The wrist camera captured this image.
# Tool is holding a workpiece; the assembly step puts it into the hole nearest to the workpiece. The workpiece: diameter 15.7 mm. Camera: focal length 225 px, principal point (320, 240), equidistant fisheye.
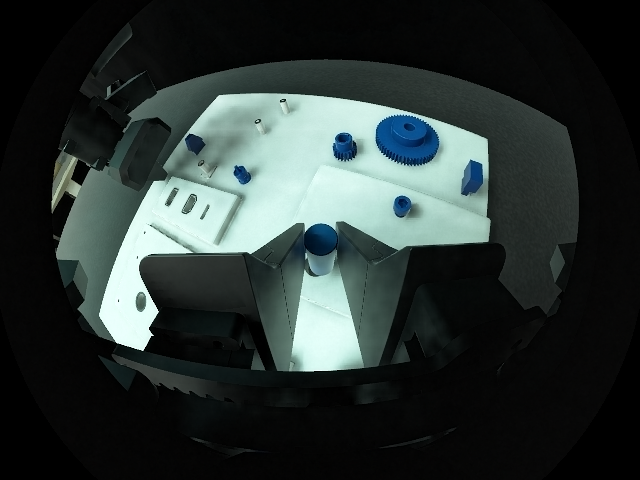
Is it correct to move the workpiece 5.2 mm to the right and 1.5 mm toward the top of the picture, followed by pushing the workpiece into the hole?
No. That move goes the wrong way. Tilt the workpiece's tail end 9 deg to the left, pivoting on its bottom. Shift the workpiece 5.2 mm to the left and 1.5 mm toward the top of the picture. Then guide it straight in.
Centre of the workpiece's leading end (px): (321, 264)
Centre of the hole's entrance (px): (316, 264)
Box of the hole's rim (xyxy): [304, 253, 327, 276]
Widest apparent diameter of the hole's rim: 24 px
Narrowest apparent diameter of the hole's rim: 23 px
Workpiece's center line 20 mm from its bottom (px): (321, 256)
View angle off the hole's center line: 17 deg
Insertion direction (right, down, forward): [0.17, 0.32, 0.93]
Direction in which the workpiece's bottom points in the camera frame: [0.01, 0.33, 0.94]
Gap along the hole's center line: 7.9 mm
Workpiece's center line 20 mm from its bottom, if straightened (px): (316, 256)
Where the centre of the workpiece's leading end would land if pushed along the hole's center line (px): (323, 266)
